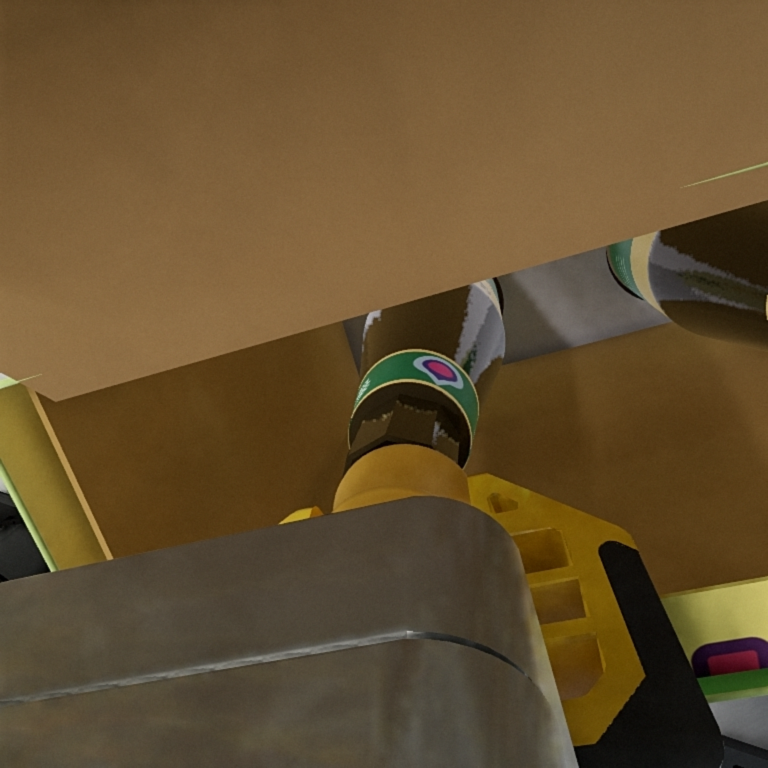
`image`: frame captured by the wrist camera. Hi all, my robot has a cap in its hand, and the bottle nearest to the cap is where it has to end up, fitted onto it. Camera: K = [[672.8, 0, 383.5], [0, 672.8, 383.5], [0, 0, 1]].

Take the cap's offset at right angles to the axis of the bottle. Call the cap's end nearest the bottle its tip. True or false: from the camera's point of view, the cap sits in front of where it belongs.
False
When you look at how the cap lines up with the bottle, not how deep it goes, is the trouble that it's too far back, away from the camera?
Yes
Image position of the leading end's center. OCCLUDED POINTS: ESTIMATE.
(407,510)
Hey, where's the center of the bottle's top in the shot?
(396,490)
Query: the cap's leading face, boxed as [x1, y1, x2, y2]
[335, 443, 479, 573]
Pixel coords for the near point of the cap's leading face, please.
(422,445)
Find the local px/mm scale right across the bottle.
4.2
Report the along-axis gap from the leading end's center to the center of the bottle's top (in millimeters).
2.3
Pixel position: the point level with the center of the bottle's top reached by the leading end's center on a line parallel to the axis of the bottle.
(407,506)
